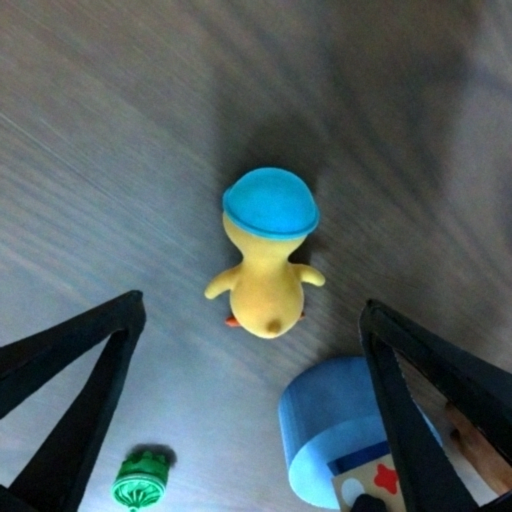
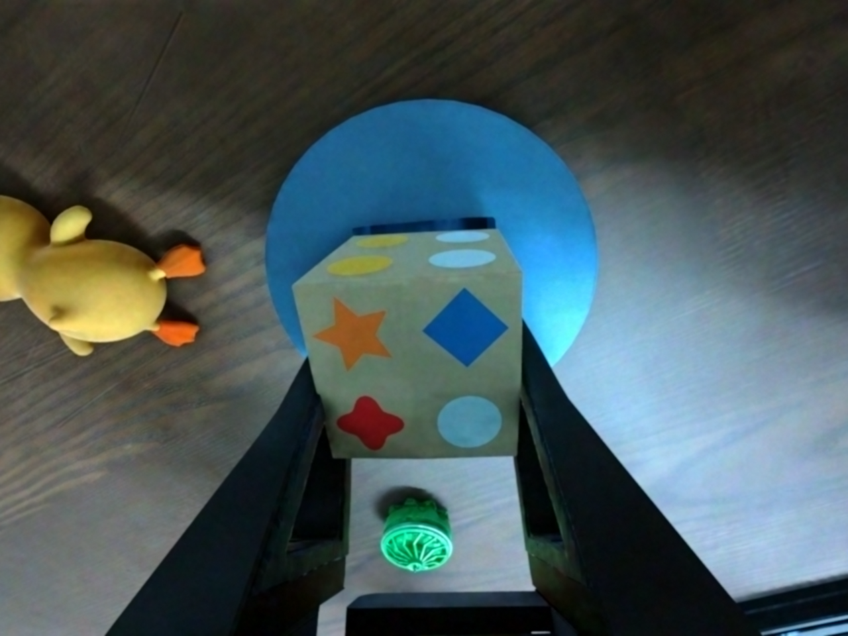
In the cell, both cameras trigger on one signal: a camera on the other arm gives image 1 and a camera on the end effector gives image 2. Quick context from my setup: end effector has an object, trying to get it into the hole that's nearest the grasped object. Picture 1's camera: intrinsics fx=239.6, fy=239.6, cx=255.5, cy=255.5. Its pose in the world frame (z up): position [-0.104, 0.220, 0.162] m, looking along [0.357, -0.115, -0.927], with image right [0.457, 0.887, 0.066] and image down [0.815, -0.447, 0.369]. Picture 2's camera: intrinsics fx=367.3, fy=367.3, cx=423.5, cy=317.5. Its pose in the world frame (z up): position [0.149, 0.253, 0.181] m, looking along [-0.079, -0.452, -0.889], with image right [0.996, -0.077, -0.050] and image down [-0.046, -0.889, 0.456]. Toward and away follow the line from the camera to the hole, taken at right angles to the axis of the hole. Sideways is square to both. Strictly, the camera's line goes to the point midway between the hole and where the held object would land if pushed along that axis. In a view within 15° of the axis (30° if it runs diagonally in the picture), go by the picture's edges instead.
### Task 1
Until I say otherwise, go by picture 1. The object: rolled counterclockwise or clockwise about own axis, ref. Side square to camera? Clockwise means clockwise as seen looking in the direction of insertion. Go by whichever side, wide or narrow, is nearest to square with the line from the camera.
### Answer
Counterclockwise
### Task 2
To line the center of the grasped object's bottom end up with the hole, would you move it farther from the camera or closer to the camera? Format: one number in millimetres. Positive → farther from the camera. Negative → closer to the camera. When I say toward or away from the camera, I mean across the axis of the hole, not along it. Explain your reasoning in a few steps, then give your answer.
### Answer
Picture 1: leading end at (369, 480), hole at (365, 468)
Picture 2: leading end at (428, 300), hole at (428, 289)
Let g be the gap along the axis, d the offset away from picture 1's camera, and s the offset to the right in picture 1
s ≈ -1.0 mm
In picture 1 it looks 7.2 mm out along the axis: 0.92 g + 0.4 d = 7.2
In picture 2 it looks 0.4 mm across the axis (right is positive): 1.0 d - 0.08 s = 0.4
Solving: g = 7.7 mm, d = 0.3 mm
Answer: -0.3
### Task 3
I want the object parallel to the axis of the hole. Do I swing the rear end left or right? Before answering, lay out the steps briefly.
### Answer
Leading end at (369, 480)
10 mm back along its center line: (377, 497)
If it were straight, that would be at (376, 497)
The difference has a component of 0.6 px right
At about 1.39 px/mm, that's 0.6 / 1.39 = 0.4 mm
Its rear end leans asin(0.4 / 10) = 2° that way, so its leading end points left
Answer: Left
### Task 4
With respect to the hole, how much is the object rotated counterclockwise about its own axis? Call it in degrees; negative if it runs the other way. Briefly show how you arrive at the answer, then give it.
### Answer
Across its leading end, its midline runs from (340, 493) to (399, 468)
Matched to the hole, that would run from (340, 493) to (399, 467)
So it's rolled about 1° clockwise
Answer: -1
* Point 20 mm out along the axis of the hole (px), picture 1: (379, 501)
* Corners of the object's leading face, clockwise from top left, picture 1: (329, 477), (391, 450), (406, 484), (350, 507)
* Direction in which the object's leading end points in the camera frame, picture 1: [-0.10, -0.34, 0.94]
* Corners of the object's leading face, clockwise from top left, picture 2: (352, 234), (498, 227), (495, 358), (369, 360)
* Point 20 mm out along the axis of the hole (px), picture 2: (425, 313)
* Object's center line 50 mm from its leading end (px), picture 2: (415, 379)
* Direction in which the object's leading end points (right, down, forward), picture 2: [0.07, -0.42, 0.91]
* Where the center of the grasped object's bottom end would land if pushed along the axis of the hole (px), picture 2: (428, 291)
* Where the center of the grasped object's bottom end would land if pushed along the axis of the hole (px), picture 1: (364, 468)
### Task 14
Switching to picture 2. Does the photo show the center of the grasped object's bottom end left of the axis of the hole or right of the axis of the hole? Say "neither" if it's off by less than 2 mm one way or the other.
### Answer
neither
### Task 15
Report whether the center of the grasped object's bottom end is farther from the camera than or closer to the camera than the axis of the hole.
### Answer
Farther
